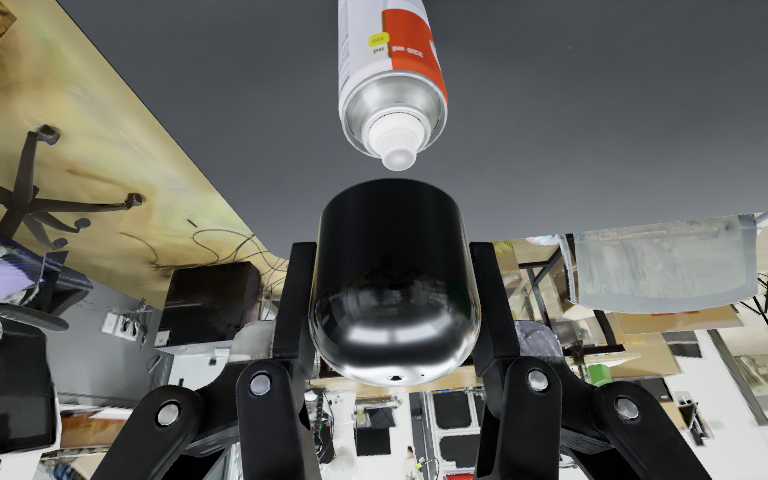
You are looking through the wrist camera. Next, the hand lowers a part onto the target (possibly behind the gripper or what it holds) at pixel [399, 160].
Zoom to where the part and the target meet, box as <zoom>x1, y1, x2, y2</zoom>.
<zoom>240, 100, 560, 420</zoom>
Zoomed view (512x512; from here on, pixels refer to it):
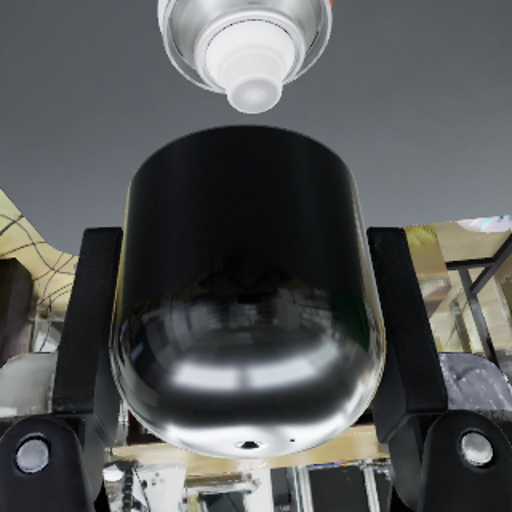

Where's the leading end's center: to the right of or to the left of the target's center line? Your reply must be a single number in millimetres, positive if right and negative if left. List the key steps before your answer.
Leading end at (242,208), target at (255,96)
Gap along the axis ≈ 38.0 mm
Pushed straight on, it lands at (230,88)
Its miss has a component of 23.2 px left
Scale that way ≈ 3.69 px/mm
Offset = 23.2 / 3.69 = 6.3 mm
So: -6.3

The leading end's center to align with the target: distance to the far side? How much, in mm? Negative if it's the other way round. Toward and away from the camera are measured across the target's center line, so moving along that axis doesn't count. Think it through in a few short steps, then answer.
Leading end at (242,208), target at (255,96)
Gap along the axis ≈ 38.0 mm
Pushed straight on, it lands at (230,88)
Its miss has a component of 10.5 px to the near side
Scale that way ≈ 2.62 px/mm
Offset = 10.5 / 2.62 = 4.0 mm
So: +4.0

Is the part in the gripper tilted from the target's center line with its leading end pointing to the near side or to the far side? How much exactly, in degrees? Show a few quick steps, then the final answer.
If it were straight, the part would be seen about 59° from end-on
It's seen about 51° from end-on
Its rear end leans 59 - 51 = 8° to the near side, so its leading end points to the far side
So: 8° to the far side

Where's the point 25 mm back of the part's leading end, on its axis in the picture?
(245,304)

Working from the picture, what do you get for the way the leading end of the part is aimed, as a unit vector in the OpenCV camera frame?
[-0.01, -0.80, 0.60]

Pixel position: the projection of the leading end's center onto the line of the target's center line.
(269,214)

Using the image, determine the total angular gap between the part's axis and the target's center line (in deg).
8
